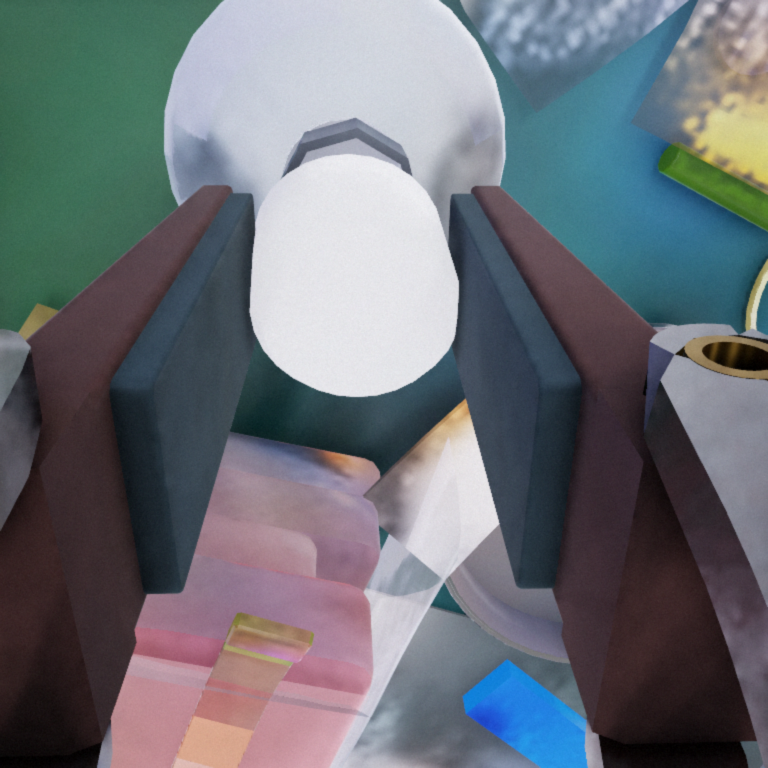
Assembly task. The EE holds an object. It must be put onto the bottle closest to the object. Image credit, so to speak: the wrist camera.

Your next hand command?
Swing the object's tail end 13.1 degrees up in the image, pivoting on its leading end. Move the object 3.7 mm up in the image. Then slide it straight on.
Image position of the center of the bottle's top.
[347, 205]
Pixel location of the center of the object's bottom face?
[349, 246]
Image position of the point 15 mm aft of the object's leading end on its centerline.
[349, 299]
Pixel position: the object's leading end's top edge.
[347, 153]
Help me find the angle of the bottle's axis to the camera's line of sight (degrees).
11.8 degrees
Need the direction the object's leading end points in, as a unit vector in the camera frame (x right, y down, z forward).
[-0.04, -0.62, 0.79]
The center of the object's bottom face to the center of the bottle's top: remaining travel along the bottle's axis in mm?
Can't tell exactly from nearly end-on: roughly 4 to 17 mm. A side view would help.
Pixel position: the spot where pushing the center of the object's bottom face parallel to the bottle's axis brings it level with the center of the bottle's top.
[348, 228]
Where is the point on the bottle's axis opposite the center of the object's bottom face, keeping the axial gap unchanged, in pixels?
[348, 221]
